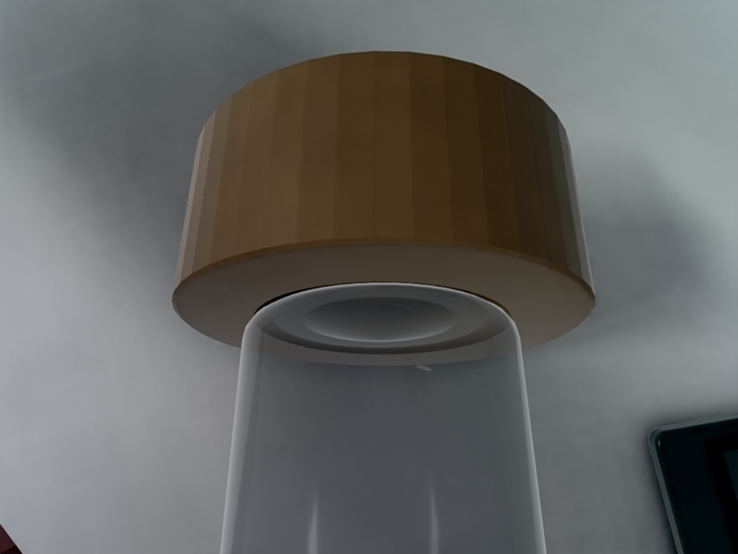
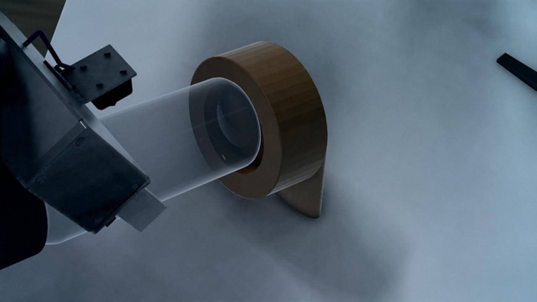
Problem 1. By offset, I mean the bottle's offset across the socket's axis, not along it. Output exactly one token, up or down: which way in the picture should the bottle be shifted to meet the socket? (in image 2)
down
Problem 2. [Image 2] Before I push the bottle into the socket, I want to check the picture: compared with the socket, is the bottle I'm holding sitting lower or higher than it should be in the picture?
higher
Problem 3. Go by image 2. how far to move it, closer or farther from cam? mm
farther, 6.3 mm
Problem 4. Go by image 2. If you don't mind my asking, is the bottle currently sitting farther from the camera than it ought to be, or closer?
closer
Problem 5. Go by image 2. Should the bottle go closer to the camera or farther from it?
Farther
